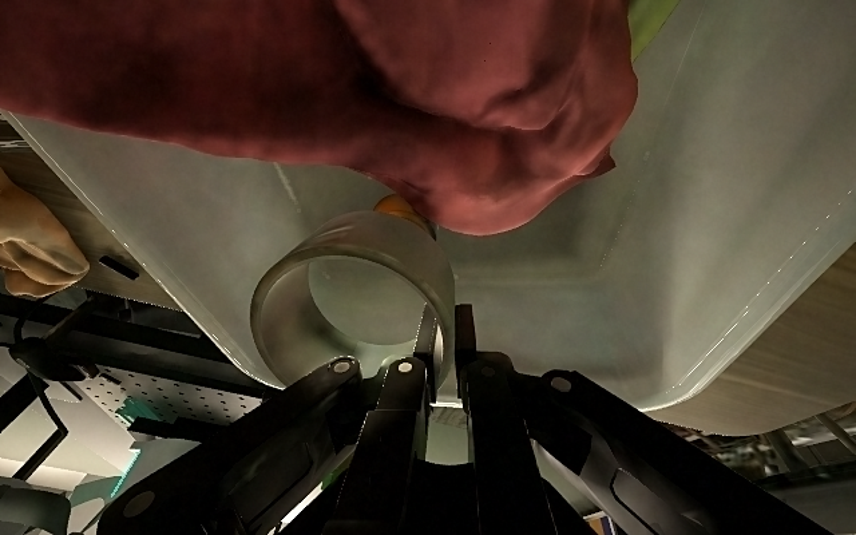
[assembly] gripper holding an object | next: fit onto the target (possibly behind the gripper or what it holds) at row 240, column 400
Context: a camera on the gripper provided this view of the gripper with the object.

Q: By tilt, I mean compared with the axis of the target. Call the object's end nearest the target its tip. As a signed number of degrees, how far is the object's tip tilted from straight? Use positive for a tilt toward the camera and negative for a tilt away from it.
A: -15°
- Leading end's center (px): (376, 289)
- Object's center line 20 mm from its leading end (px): (367, 309)
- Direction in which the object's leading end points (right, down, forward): [0.08, -0.44, 0.90]
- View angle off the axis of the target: 38°
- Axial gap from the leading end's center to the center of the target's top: 47 mm
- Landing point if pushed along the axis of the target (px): (392, 238)
